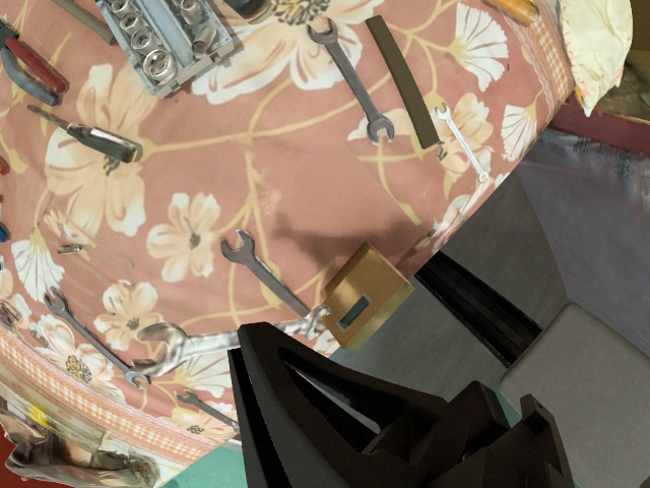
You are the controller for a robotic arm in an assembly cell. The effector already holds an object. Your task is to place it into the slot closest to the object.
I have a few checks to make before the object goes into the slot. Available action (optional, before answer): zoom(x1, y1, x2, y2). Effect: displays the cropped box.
zoom(260, 260, 410, 410)
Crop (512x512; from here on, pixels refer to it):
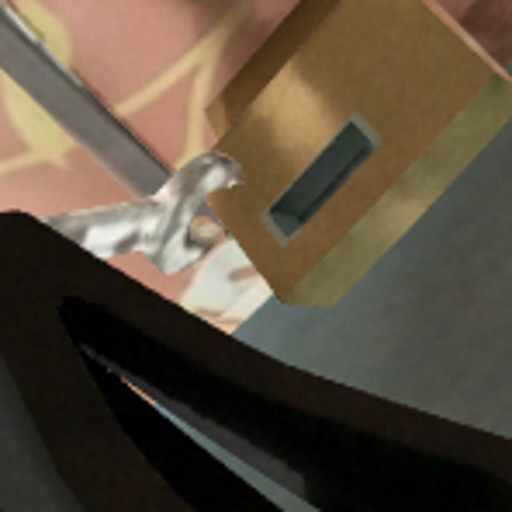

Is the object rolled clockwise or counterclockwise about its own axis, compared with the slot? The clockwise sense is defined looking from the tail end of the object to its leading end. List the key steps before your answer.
Across its leading end, its midline runs from (212, 242) to (242, 166)
Matched to the slot, that would run from (203, 234) to (252, 174)
So it's rolled about 17° counterclockwise
Answer: counterclockwise

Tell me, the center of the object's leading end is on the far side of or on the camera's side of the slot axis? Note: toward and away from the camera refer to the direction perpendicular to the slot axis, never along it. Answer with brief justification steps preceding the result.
Leading end at (227, 205), slot at (319, 180)
Gap along the axis ≈ 31.8 mm
Pushed straight in, it lands at (326, 227)
Its miss has a component of 19.1 px towards the camera
Scale that way ≈ 4.68 px/mm
Offset = 19.1 / 4.68 = 4.1 mm
Answer: camera's side

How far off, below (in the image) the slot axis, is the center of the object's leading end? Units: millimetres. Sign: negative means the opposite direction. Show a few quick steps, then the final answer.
Leading end at (227, 205), slot at (319, 180)
Gap along the axis ≈ 31.8 mm
Pushed straight in, it lands at (326, 227)
Its miss has a component of 44.0 px down in the image
Scale that way ≈ 5.43 px/mm
Offset = 44.0 / 5.43 = 8.1 mm
Answer: +8.1

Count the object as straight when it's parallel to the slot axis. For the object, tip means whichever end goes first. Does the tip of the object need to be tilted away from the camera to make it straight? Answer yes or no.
no

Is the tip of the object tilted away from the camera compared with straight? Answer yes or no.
yes

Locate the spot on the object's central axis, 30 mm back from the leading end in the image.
(106, 231)

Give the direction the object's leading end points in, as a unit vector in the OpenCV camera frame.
[0.53, 0.10, 0.84]

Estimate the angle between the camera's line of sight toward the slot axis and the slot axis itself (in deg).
31°

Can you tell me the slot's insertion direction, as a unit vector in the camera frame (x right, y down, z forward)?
[0.57, 0.34, 0.74]
